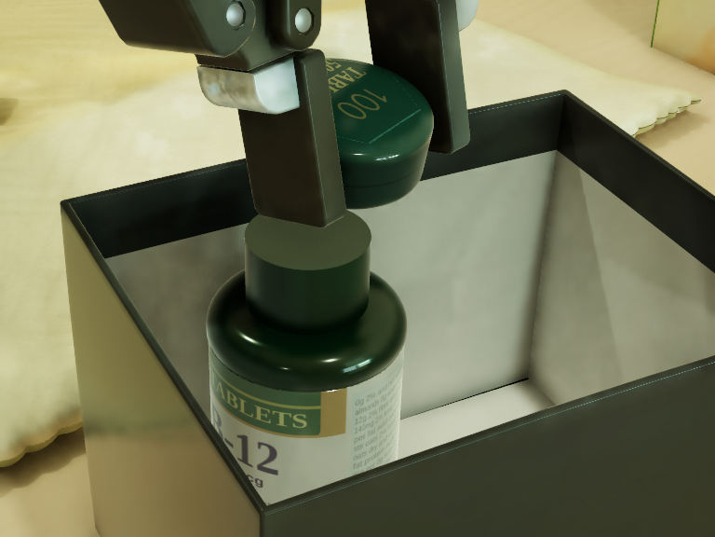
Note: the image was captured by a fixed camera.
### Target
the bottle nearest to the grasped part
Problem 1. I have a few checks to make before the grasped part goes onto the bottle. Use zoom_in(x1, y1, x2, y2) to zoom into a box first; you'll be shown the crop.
zoom_in(220, 40, 520, 340)
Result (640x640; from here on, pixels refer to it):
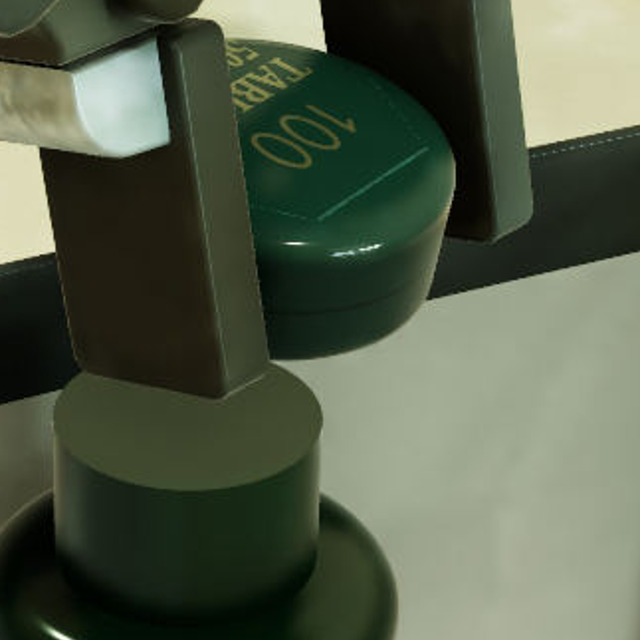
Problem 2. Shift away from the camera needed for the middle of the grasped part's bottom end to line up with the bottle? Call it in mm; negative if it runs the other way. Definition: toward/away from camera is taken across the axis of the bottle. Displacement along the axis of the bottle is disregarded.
4
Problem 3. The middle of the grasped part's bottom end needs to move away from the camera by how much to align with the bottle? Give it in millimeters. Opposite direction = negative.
4
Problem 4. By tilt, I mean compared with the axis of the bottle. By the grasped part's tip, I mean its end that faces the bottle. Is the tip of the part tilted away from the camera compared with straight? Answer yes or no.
yes
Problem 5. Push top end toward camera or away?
away
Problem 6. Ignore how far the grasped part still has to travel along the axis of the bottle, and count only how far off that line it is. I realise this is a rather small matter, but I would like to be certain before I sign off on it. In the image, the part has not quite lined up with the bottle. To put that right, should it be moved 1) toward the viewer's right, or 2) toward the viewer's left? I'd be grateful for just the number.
2
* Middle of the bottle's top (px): (187,415)
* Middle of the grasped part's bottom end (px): (253,251)
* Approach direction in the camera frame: [-0.03, 0.83, 0.56]
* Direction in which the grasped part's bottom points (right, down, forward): [-0.15, 0.75, 0.64]
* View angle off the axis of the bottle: 58°
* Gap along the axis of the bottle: 23 mm
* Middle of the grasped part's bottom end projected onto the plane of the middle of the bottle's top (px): (248,433)
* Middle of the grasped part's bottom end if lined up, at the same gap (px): (190,233)
